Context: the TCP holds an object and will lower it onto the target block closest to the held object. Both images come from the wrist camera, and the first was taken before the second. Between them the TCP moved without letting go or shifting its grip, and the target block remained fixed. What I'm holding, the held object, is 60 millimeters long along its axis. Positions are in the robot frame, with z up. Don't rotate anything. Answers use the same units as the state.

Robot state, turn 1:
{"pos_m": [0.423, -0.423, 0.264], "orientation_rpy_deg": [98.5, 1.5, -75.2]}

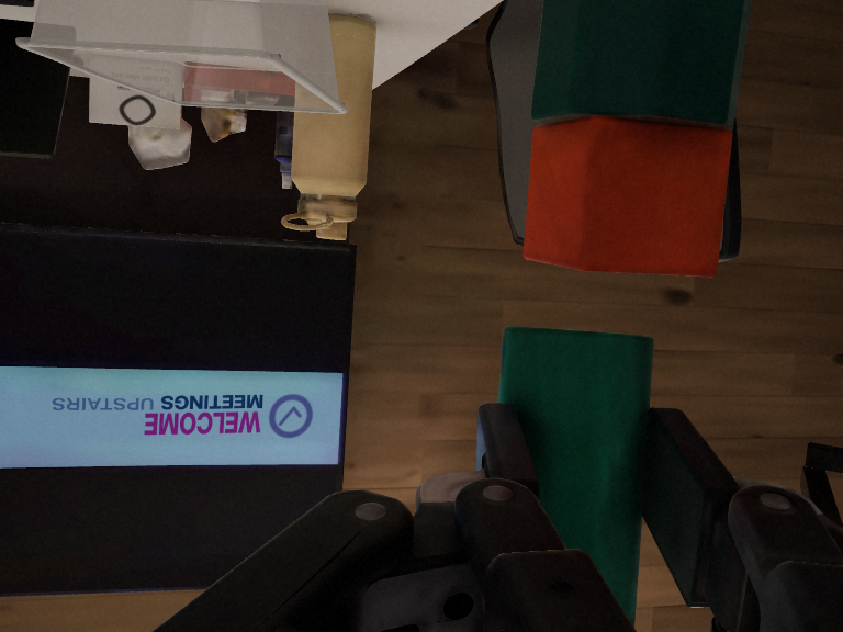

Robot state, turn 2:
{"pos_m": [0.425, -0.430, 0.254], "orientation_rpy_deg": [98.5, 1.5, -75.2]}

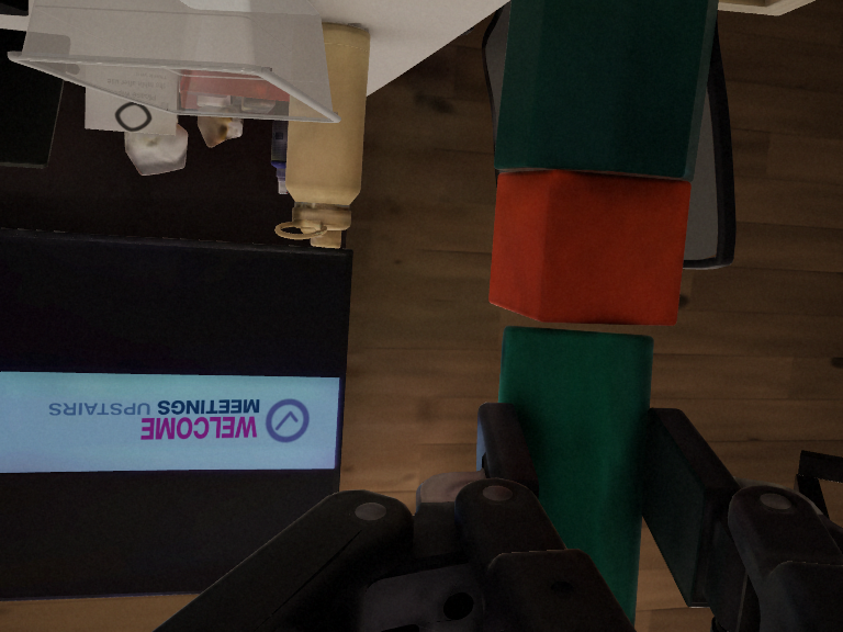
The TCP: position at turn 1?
[0.423, -0.423, 0.264]
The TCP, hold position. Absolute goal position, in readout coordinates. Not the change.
[0.425, -0.430, 0.254]
